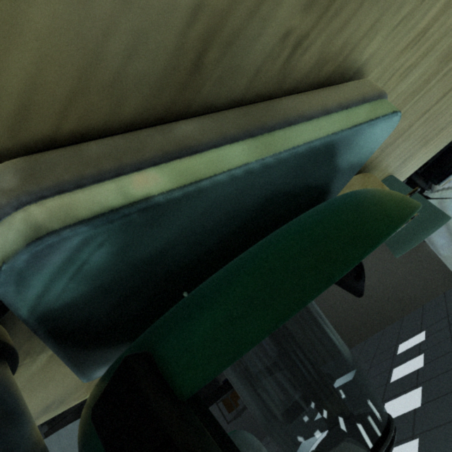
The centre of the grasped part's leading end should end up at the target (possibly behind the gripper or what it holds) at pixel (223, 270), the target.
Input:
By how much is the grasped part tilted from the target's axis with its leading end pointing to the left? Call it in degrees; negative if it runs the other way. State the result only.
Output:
1

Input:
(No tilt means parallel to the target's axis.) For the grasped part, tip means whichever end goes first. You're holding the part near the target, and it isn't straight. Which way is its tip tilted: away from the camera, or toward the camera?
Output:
toward

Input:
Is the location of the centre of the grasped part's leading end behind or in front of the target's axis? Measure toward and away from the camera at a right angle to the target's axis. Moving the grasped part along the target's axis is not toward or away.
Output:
Behind

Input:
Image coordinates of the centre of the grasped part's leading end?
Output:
[235, 289]

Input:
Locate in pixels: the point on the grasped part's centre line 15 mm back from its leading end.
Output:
[252, 313]

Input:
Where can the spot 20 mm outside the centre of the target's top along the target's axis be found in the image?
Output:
[248, 305]

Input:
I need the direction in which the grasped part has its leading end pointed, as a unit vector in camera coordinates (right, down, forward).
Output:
[-0.59, -0.75, 0.29]

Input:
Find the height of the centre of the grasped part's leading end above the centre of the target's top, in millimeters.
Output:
6.9

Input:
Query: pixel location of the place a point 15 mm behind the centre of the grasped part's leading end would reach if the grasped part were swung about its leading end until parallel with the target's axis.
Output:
[251, 313]

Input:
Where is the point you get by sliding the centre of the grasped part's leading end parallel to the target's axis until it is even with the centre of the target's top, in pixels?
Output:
[228, 279]
